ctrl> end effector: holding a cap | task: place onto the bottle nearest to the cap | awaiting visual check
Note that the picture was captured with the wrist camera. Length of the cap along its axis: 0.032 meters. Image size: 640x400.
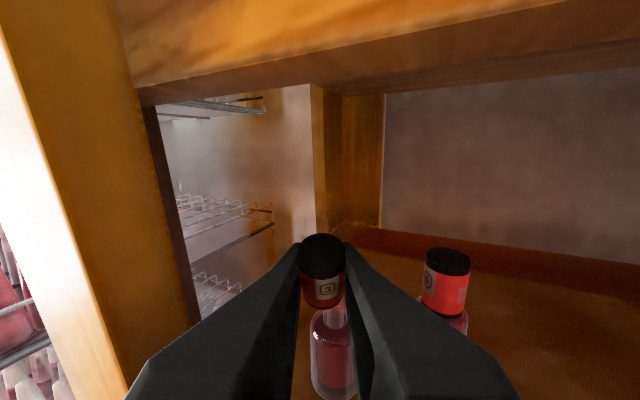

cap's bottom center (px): (322, 289)
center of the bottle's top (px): (334, 301)
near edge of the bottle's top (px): (335, 310)
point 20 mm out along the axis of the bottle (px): (334, 268)
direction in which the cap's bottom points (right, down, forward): [0.02, 0.78, 0.63]
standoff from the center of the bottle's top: 8.1 mm
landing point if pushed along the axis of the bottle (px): (323, 302)
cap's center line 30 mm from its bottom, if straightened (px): (321, 236)

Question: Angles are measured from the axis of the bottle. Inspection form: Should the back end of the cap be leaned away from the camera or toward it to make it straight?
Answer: The back end should be leaned 23° away from the camera.

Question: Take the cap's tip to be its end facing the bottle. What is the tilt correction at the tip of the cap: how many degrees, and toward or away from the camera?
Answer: 23° toward the camera

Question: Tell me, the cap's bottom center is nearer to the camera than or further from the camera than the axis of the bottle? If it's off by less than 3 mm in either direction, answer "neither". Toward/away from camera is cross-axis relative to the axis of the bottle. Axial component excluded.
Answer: neither
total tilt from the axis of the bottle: 23 degrees
